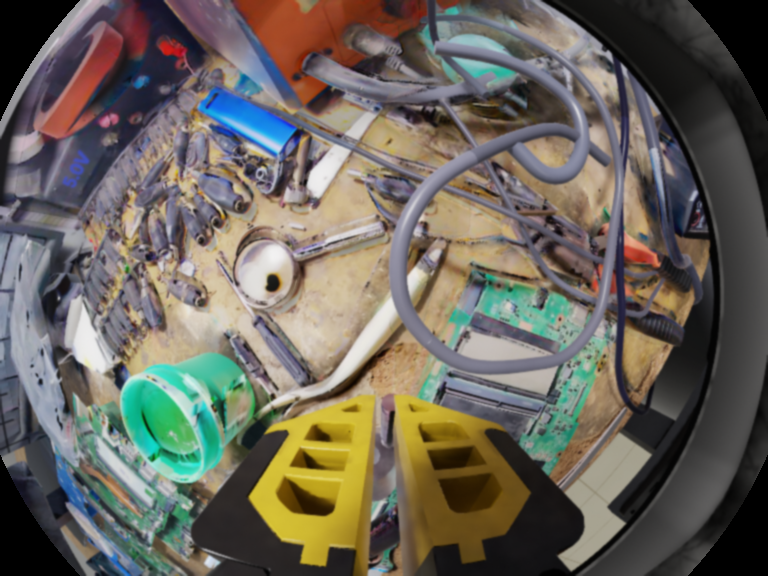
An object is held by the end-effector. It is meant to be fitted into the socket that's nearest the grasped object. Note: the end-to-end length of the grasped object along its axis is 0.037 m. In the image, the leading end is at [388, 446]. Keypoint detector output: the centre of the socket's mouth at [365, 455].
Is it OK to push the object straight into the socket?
Not yet. Tilt the object's back end 3 degrees left and 5 degrees to the far side, pivoting on its leading end. Shift the object 9.9 mm left. Then slide it straight in.
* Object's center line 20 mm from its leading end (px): [390, 425]
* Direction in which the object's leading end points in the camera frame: [-0.02, 0.81, 0.59]
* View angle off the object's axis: 23 degrees
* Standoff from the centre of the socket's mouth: 4.0 mm
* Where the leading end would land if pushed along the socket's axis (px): [388, 450]
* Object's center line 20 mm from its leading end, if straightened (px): [386, 421]
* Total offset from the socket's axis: 10.0 mm
